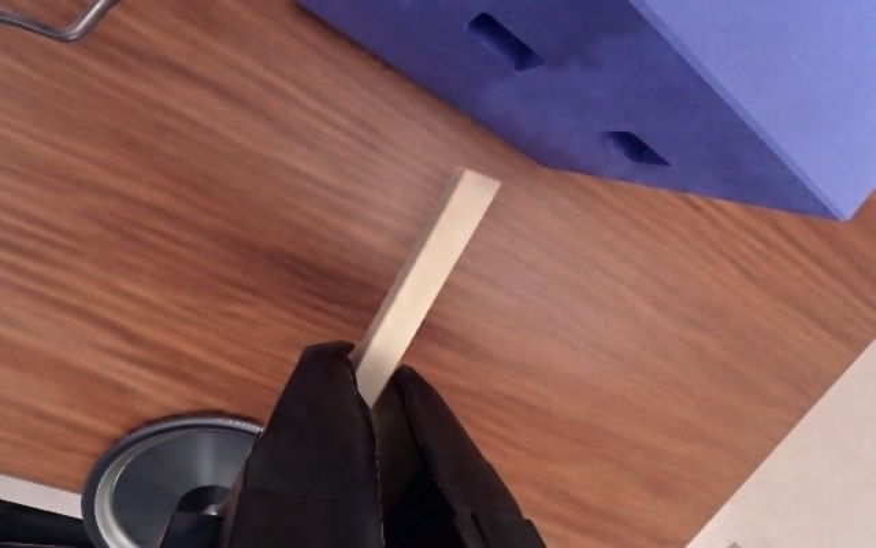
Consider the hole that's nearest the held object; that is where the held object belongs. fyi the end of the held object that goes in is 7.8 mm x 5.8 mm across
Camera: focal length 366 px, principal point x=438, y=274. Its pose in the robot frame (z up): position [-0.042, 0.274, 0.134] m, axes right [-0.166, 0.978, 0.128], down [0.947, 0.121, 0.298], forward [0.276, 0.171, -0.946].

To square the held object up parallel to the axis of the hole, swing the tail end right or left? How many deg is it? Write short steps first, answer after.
Leading end at x=481, y=171
30 mm back along its center line: x=407, y=307
If it were straight, that would be at x=407, y=305
The difference has a component of 1.1 px right
At about 4.95 px/mm, that's 1.1 / 4.95 = 0.2 mm
Its tail end leans asin(0.2 / 30) = 0° that way
Answer: 0°
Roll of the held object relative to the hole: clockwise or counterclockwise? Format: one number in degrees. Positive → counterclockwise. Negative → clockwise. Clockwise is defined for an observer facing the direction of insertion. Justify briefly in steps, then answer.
Across its leading end, its midline runs from x=465, y=161 to x=496, y=180
Matched to the hole, that would run from x=465, y=161 to x=497, y=180
So it's rolled about 1° clockwise
Answer: -1
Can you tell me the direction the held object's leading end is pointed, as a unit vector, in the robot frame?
[-0.94, 0.33, -0.03]
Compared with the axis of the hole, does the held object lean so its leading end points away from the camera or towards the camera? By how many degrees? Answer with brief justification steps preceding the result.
If it were straight, the held object would be seen about 85° from end-on
It's seen about 83° from end-on
Its tail end leans 85 - 83 = 2° towards the camera, so its leading end points away from the camera
Answer: away, 2°
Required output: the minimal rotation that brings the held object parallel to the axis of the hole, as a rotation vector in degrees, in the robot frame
[1, 2, 0]
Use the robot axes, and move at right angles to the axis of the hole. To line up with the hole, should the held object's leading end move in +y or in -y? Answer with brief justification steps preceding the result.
Move right ≈ -7.0 mm, along [0.32, 0.93, 0.18]
Move away from the camera ≈ -4.8 mm, along [0.06, 0.17, -0.98]
y: -7.0 × 0.93 + -4.8 × 0.17 = -7.3 mm
Answer: -y
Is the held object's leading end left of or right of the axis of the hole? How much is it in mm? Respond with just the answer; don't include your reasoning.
right, 7.0 mm
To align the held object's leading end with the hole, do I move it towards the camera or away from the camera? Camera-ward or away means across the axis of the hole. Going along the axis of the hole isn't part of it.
towards
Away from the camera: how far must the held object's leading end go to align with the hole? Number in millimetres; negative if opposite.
-4.8
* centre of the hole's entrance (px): x=503, y=45
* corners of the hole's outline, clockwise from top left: x=461, y=28, x=484, y=10, x=548, y=63, x=517, y=72
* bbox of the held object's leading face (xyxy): [460, 160, 503, 182]
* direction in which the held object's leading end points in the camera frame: [0.47, -0.86, -0.17]
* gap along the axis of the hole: 18.2 mm
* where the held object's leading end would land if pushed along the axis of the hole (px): x=533, y=76
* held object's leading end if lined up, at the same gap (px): x=448, y=149
